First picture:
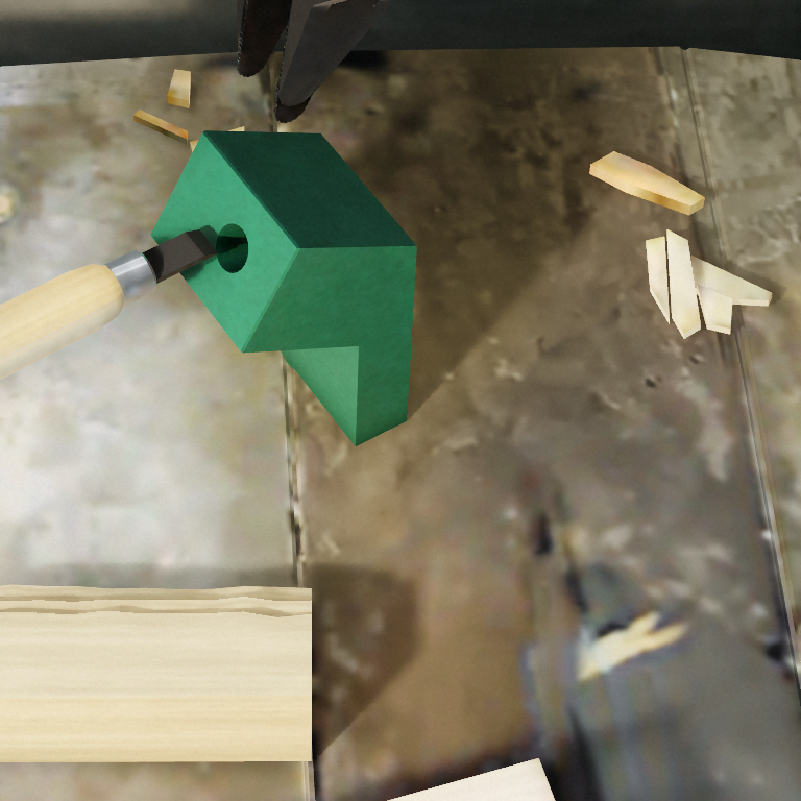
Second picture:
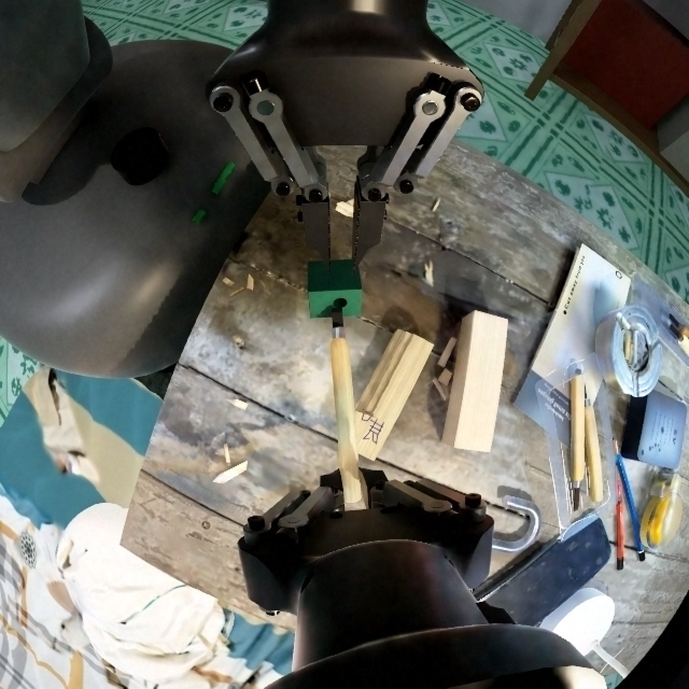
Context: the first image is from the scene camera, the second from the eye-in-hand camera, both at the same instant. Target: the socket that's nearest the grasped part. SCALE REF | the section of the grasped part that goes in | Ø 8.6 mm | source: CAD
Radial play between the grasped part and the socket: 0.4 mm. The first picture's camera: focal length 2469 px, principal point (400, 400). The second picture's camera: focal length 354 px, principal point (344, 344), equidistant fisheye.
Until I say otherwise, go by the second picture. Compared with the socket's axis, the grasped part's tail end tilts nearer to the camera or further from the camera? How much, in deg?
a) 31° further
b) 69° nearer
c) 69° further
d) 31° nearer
a

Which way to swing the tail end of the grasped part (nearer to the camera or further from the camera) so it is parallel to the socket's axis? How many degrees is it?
nearer, 31°
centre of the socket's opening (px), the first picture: (232, 248)
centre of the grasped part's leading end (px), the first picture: (209, 240)
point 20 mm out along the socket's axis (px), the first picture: (148, 250)
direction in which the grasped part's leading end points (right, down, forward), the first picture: [0.83, -0.45, 0.34]
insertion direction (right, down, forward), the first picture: [0.71, -0.06, 0.70]
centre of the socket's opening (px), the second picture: (340, 303)
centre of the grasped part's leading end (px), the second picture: (336, 307)
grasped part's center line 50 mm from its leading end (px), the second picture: (342, 384)
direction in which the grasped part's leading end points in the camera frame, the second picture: [-0.08, -0.99, 0.10]
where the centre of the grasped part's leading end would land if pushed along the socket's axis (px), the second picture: (336, 303)
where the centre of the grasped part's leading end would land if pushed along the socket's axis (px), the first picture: (224, 239)
